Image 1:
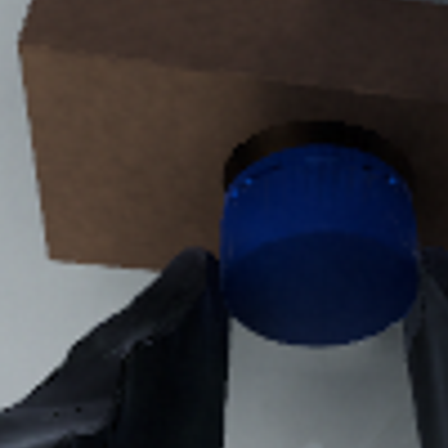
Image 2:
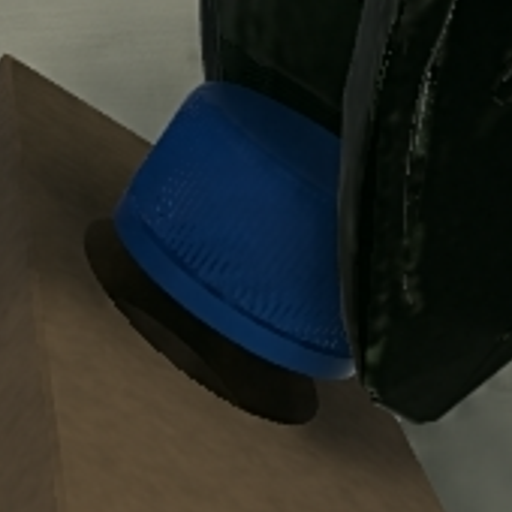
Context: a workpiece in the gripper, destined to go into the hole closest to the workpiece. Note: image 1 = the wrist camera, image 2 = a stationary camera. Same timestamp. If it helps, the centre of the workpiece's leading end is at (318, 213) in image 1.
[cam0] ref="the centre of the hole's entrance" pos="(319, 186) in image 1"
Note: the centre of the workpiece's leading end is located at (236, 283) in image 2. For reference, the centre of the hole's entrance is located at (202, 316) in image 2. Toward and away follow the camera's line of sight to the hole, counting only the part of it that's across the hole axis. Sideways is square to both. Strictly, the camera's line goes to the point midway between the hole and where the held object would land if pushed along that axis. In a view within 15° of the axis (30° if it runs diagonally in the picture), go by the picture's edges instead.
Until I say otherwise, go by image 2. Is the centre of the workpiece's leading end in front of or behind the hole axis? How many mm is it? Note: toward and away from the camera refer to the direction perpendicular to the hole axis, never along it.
0 mm
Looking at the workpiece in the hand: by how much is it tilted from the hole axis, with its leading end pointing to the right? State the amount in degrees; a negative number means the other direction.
+5
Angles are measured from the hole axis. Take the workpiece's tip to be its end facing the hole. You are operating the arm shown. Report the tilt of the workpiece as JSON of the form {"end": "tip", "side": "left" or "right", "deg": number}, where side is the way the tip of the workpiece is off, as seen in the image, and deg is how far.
{"end": "tip", "side": "right", "deg": 5}
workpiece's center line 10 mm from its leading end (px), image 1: (320, 264)
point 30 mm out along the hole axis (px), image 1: (314, 357)
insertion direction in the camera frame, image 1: [0.00, -0.79, 0.61]
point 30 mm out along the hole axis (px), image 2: (400, 86)
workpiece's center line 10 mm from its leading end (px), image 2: (292, 204)
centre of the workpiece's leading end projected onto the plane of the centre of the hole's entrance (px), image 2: (207, 318)
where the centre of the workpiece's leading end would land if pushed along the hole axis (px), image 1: (318, 188)
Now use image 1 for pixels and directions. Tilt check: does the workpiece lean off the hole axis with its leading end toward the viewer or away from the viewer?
away
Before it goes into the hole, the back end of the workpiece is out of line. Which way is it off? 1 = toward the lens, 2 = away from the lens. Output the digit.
1
